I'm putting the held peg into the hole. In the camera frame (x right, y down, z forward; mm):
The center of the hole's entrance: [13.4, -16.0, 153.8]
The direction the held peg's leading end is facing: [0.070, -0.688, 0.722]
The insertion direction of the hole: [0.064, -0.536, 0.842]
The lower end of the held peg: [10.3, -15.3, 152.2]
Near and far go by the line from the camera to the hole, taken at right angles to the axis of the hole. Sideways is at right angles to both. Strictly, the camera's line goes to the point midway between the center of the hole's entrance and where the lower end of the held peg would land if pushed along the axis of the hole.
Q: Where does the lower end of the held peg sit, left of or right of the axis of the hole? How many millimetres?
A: Left, 3 mm
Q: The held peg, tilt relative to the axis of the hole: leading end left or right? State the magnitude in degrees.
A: Right, 1°
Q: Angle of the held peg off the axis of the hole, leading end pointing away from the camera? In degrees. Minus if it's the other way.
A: -11
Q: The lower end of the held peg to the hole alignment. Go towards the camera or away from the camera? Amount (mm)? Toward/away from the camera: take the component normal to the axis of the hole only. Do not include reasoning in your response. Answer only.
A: 0 mm
